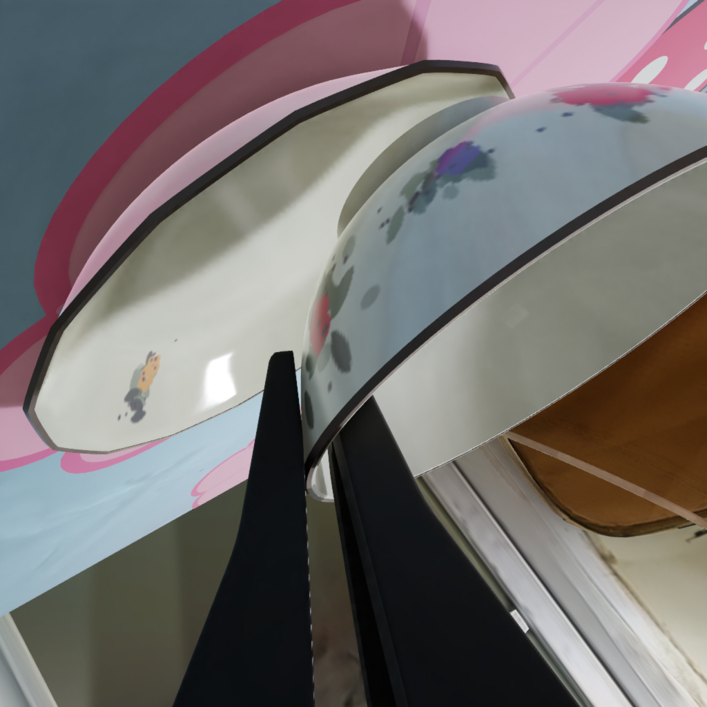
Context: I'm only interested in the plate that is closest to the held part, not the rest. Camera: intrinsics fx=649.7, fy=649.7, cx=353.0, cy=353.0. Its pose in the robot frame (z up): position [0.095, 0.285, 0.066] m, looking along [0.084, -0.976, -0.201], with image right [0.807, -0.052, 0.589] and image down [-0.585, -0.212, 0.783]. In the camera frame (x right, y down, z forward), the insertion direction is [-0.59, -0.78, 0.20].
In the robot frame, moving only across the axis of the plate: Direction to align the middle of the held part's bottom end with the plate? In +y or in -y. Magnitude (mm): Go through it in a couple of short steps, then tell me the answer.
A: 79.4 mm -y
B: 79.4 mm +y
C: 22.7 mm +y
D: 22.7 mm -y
Move right ≈ -32.8 mm, along [0.98, 0.20, 0.00]
Move away from the camera ≈ 16.5 mm, along [0.20, -0.98, 0.00]
y: -32.8 × 0.2 + 16.5 × -0.98 = -22.7 mm
Final answer: D

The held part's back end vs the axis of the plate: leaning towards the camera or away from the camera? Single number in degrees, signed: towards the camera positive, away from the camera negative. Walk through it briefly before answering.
If it were straight, the held part would be seen about 72° from end-on
It's seen about 61° from end-on
Its back end leans 72 - 61 = 11° towards the camera, so its leading end points away from the camera
Final answer: 11

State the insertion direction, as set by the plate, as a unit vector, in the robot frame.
[0.00, 0.00, -1.00]

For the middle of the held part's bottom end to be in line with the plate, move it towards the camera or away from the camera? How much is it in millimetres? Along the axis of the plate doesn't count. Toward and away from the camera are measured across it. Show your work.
Leading end at x=433, y=189, plate at x=300, y=293
Gap along the axis ≈ 6.3 mm
Pushed straight in, it lands at x=412, y=164
Its miss has a component of 28.7 px towards the camera
Scale that way ≈ 1.74 px/mm
Offset = 28.7 / 1.74 = 16.5 mm
Final answer: away, 16.5 mm

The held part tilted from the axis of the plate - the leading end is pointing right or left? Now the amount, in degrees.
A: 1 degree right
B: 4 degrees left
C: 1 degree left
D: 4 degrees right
D

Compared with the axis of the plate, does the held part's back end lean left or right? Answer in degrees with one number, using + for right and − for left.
-4

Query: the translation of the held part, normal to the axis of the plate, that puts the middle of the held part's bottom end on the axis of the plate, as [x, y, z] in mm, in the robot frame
[-28.8, -22.7, 0.0]
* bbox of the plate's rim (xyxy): [41, 76, 511, 449]
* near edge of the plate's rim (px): x=175, y=214
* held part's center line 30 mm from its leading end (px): x=530, y=319
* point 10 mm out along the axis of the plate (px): x=327, y=329
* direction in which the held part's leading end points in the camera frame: [-0.49, -0.80, 0.36]
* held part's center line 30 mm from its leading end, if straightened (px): x=541, y=317
